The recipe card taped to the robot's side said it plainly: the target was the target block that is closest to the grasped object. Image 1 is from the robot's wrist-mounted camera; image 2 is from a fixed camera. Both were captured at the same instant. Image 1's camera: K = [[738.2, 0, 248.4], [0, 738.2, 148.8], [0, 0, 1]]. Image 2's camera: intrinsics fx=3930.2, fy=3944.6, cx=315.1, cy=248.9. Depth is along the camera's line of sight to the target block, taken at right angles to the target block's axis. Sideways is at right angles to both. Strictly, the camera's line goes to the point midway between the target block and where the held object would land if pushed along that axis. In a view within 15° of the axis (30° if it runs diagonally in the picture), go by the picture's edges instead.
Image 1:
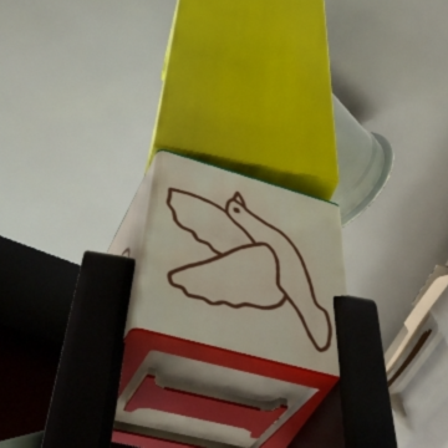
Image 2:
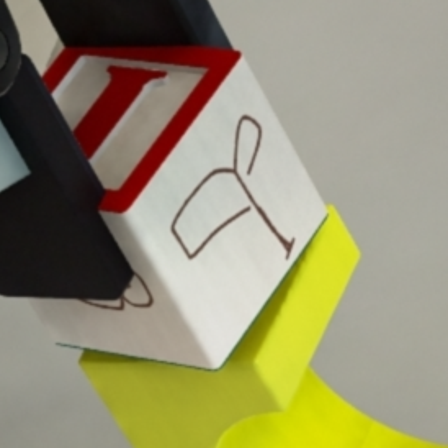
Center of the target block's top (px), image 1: (227, 224)
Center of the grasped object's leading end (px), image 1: (216, 234)
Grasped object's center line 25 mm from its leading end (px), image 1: (207, 376)
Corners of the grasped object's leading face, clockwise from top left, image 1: (158, 146), (342, 204), (262, 304), (101, 261)
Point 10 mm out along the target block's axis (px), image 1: (224, 274)
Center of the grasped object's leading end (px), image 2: (191, 278)
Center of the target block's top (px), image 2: (204, 281)
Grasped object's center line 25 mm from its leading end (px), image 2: (114, 146)
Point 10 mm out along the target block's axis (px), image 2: (174, 230)
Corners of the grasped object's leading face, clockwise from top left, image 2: (165, 189), (332, 211), (219, 373), (51, 344)
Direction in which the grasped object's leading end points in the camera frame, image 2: [0.39, 0.70, 0.61]
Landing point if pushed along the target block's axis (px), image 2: (199, 291)
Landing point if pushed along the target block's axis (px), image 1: (217, 222)

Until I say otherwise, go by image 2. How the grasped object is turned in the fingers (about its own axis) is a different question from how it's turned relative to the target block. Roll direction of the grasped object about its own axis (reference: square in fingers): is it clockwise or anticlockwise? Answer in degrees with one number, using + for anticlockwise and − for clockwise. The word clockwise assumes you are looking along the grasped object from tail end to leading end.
-7.3

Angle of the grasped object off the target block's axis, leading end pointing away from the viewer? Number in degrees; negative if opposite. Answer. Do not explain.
0.0

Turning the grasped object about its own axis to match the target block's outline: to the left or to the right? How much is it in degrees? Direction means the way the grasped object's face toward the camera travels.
Right, 9.5°

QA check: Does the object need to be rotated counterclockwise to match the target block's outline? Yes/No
Yes

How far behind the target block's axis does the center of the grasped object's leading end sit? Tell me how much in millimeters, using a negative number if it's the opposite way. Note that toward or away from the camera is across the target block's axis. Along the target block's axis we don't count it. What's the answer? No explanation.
-1

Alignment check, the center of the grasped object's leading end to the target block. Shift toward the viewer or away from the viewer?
Away

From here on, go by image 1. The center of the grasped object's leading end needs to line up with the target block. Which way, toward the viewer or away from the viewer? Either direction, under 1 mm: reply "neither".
neither
